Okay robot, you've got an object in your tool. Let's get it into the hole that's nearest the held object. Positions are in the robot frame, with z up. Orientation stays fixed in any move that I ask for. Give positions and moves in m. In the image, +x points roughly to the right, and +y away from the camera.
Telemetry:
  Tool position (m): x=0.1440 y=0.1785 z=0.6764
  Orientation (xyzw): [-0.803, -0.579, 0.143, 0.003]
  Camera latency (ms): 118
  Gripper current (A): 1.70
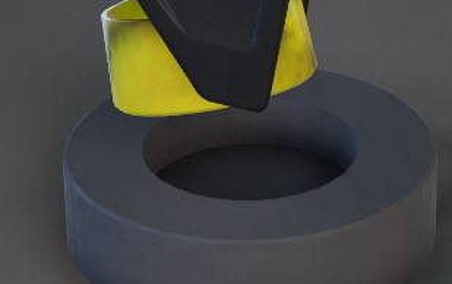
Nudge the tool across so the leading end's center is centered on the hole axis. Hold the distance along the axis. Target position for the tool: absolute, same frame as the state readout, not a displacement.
x=0.1513 y=0.1870 z=0.6764
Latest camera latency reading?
118 ms
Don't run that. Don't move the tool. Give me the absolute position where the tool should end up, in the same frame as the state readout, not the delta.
x=0.1440 y=0.1785 z=0.6764
